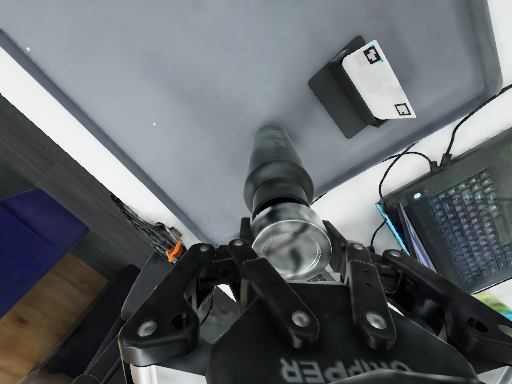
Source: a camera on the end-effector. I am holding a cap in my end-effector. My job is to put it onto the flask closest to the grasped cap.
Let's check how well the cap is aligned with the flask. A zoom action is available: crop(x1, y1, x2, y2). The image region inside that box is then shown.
crop(240, 160, 360, 280)
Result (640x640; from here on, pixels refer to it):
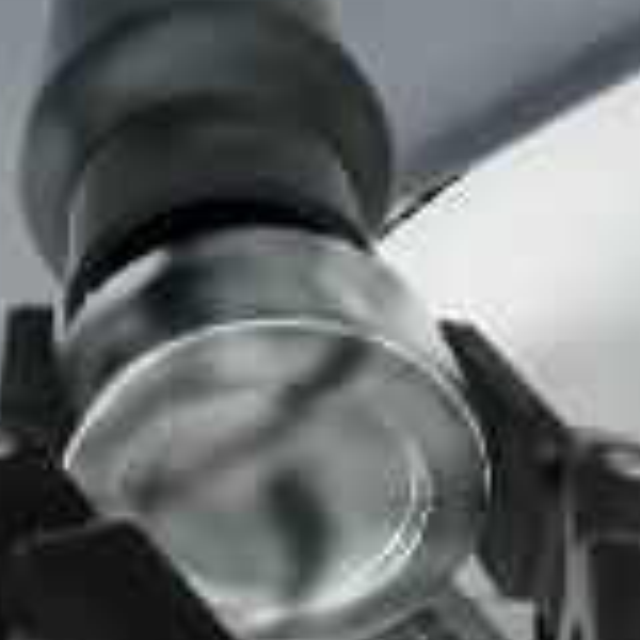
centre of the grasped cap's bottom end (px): (244, 397)
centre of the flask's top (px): (225, 322)
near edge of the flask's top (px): (202, 179)
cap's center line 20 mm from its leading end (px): (268, 496)
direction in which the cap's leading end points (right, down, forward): [-0.02, -0.45, 0.89]
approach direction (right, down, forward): [0.02, -0.45, 0.89]
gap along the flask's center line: 13 mm
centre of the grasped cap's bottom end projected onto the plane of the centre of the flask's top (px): (236, 345)
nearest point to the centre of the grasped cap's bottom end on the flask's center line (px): (233, 373)
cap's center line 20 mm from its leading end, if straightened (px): (261, 497)
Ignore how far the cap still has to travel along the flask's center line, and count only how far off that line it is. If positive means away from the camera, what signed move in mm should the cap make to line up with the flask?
-5 mm
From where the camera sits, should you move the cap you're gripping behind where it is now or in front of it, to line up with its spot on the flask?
In front
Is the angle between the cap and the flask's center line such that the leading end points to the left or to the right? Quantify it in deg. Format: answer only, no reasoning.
left, 3°
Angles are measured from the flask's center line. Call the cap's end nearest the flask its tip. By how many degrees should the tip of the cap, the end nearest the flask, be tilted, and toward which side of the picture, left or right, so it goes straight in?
3° to the right
